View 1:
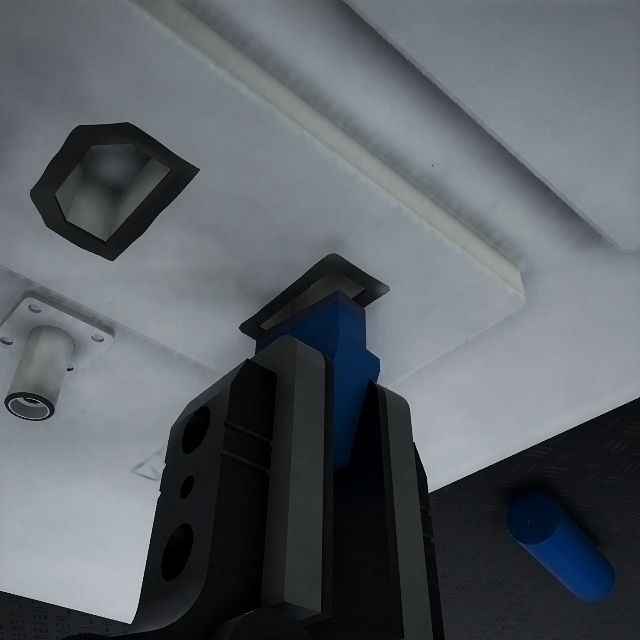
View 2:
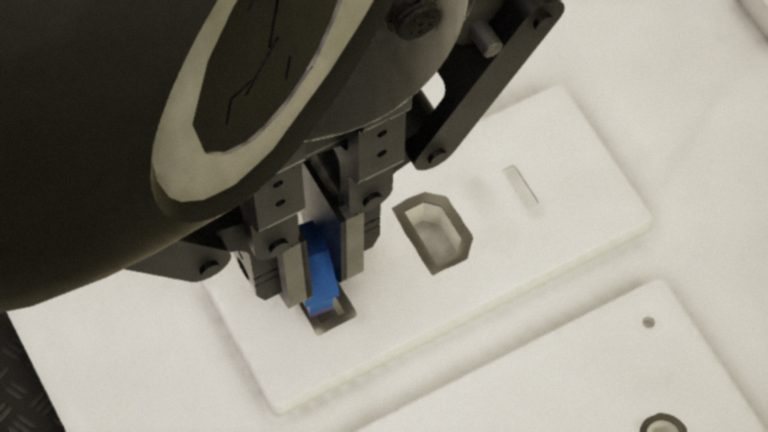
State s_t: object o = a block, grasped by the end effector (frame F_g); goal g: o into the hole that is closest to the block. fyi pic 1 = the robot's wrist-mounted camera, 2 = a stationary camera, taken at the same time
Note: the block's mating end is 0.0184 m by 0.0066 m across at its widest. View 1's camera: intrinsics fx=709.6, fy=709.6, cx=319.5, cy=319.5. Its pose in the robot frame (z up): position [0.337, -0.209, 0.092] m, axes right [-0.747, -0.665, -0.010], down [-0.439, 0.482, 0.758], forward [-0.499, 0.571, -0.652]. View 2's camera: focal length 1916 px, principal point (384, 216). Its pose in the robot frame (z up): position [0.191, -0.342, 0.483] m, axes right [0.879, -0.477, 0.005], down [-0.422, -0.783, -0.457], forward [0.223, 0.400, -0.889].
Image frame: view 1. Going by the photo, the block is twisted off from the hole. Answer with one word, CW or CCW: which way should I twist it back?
CCW

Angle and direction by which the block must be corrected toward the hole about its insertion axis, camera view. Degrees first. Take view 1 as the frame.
7° counterclockwise

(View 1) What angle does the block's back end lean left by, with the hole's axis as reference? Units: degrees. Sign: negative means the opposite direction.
+1

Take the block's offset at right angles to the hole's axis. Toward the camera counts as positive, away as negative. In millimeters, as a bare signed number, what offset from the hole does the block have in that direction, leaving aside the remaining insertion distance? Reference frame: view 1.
-1.9

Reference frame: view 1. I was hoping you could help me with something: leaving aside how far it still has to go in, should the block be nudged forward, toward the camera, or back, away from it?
forward

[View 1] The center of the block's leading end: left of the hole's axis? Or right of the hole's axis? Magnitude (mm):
Left, 0.1 mm
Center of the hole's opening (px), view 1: (310, 310)
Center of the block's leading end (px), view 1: (309, 323)
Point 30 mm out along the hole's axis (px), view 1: (306, 475)
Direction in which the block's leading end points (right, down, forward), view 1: [0.03, -0.77, 0.64]
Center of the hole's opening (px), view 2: (316, 289)
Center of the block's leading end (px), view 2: (309, 284)
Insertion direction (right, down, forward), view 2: [-0.01, 0.46, 0.89]
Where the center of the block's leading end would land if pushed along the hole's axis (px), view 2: (309, 286)
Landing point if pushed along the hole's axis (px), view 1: (309, 317)
